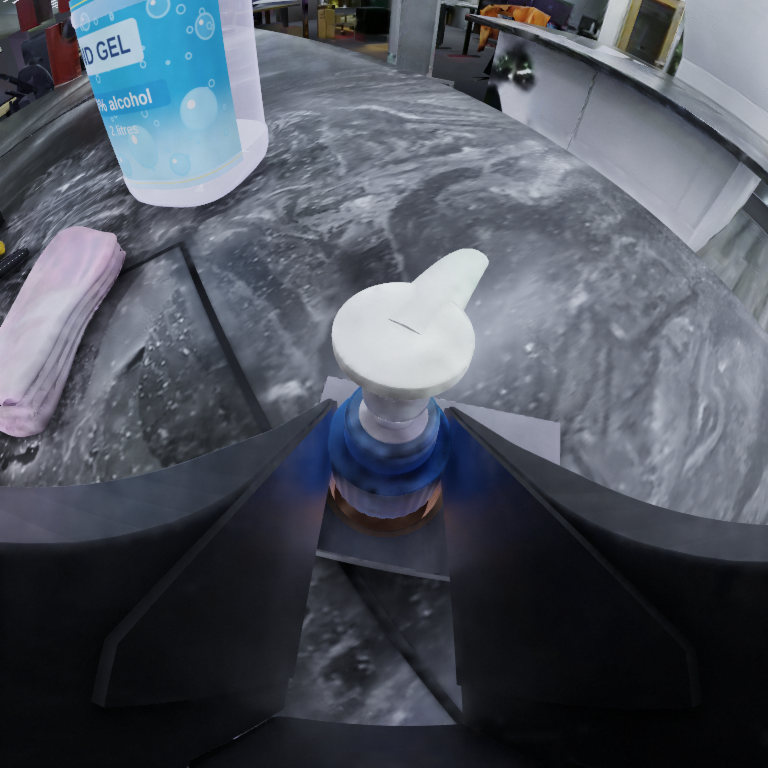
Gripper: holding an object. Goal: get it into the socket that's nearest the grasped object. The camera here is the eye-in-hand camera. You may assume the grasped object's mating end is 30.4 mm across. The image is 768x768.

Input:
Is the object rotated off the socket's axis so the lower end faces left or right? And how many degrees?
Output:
2 deg right

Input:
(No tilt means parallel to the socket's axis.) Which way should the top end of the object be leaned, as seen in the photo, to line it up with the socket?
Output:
Right

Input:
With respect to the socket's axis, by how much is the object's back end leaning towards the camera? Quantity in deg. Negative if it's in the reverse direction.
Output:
-6

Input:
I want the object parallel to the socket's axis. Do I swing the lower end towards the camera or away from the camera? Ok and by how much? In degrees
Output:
6 deg away
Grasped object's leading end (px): (386, 468)
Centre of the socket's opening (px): (386, 473)
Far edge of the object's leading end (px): (397, 423)
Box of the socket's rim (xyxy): [328, 421, 442, 530]
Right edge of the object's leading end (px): (439, 479)
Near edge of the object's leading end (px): (374, 518)
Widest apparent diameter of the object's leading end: 107 px
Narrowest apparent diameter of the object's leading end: 96 px
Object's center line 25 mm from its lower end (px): (392, 426)
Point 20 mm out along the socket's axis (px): (391, 452)
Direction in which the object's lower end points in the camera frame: [-0.04, 0.57, 0.82]
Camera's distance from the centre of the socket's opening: 11.4 cm
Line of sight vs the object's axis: 23 deg
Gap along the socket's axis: 4.7 mm
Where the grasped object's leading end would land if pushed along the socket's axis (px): (385, 473)
